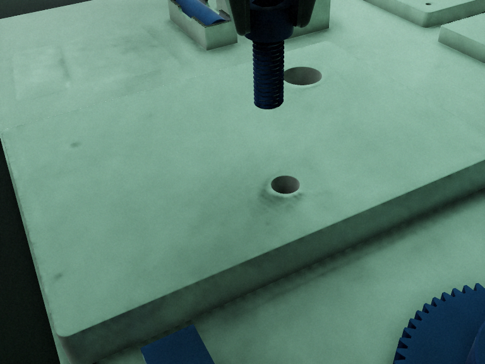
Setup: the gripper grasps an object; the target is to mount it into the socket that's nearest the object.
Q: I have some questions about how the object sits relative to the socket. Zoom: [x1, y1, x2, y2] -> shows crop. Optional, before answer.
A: [130, 0, 410, 280]
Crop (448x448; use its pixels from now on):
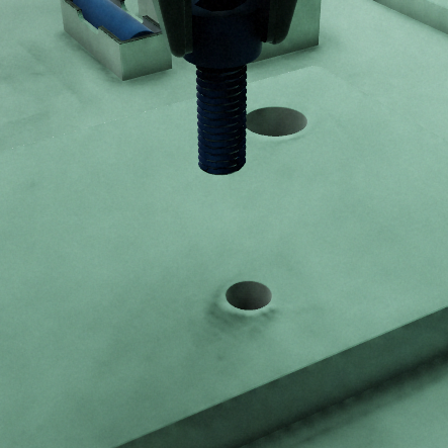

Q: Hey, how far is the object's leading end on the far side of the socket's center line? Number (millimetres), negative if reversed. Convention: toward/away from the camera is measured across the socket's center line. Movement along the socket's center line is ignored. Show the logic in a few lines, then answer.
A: Leading end at (222, 164), socket at (248, 294)
Gap along the axis ≈ 30.2 mm
Pushed straight in, it lands at (224, 300)
Its miss has a component of 5.1 px towards the camera
Scale that way ≈ 3.23 px/mm
Offset = 5.1 / 3.23 = 1.6 mm
=> -1.6
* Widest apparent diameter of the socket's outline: 45 px
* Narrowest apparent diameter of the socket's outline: 29 px
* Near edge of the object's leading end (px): (221, 176)
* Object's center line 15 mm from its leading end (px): (221, 82)
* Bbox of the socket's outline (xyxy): [226, 280, 271, 309]
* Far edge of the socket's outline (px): (248, 280)
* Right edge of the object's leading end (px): (246, 164)
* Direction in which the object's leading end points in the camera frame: [0.04, 0.77, 0.63]
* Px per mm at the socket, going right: 5.1
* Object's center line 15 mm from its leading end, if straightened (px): (220, 82)
